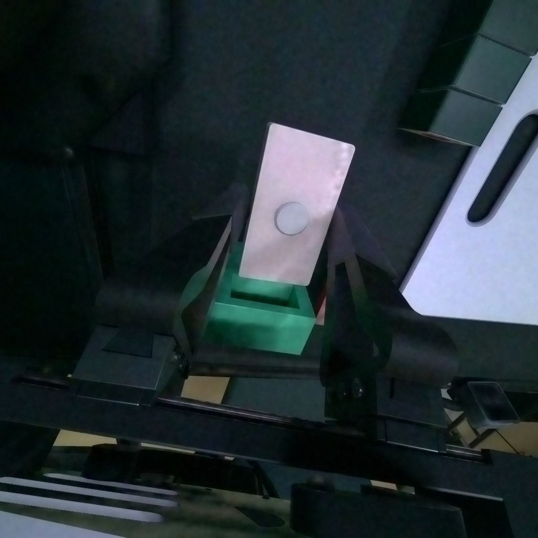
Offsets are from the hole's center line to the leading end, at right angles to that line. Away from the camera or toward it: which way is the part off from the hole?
toward
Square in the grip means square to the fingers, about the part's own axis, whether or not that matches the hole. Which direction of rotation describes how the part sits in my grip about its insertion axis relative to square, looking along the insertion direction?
Counterclockwise
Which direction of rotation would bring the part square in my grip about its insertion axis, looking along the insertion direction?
Clockwise
